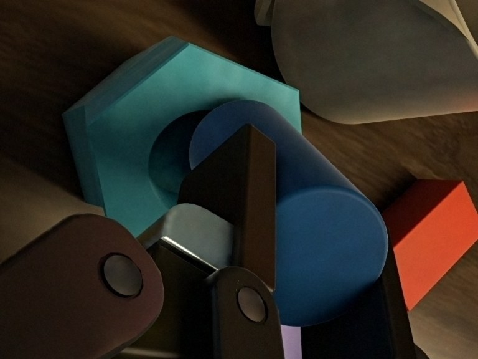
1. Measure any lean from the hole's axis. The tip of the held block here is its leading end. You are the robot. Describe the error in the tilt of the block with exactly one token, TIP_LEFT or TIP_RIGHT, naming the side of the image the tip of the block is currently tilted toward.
TIP_RIGHT
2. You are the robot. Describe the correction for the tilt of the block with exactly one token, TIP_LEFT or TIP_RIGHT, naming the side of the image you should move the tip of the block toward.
TIP_LEFT
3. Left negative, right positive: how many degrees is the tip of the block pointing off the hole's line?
3°
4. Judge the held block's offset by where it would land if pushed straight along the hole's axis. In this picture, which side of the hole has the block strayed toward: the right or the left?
It has strayed toward the right.
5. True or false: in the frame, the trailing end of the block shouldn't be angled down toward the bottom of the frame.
True
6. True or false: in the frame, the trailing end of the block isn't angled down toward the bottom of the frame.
False
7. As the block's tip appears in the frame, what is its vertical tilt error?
Tip tilted up
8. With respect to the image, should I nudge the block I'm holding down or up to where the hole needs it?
down
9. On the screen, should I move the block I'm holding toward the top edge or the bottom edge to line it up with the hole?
bottom
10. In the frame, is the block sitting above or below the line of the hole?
Above
